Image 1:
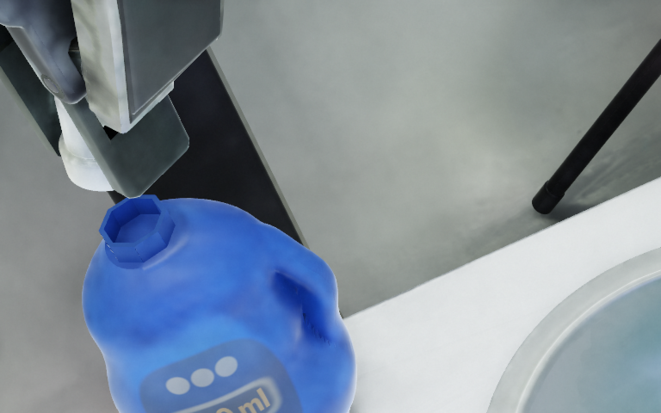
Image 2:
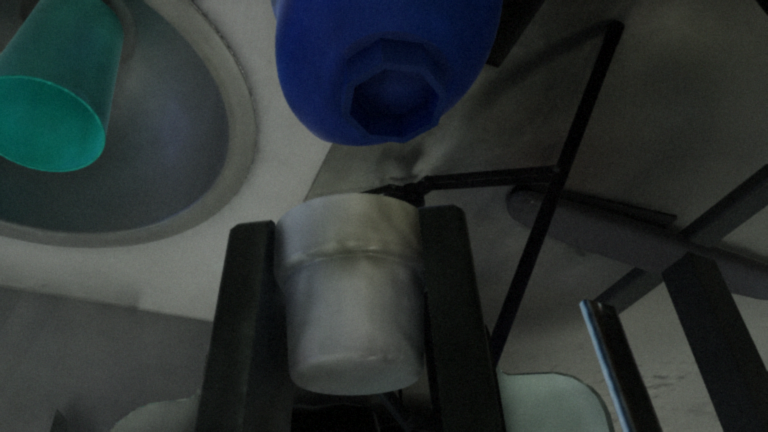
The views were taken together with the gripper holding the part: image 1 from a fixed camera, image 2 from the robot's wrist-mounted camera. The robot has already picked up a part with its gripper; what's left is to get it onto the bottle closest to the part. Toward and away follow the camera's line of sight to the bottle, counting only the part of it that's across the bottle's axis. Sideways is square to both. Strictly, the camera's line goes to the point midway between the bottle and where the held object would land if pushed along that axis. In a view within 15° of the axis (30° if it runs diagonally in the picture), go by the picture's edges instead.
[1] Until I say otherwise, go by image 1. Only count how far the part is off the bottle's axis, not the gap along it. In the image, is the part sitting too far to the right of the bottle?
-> Yes
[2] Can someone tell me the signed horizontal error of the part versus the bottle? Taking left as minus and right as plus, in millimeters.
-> +4.3 mm
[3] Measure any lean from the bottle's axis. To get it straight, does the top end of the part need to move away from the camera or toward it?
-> Toward
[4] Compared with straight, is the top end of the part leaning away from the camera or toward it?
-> Away
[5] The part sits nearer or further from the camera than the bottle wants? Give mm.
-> Nearer, 7.4 mm.
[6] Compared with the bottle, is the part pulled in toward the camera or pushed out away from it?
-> Pulled in
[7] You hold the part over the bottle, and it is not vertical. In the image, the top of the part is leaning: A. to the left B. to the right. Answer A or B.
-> B
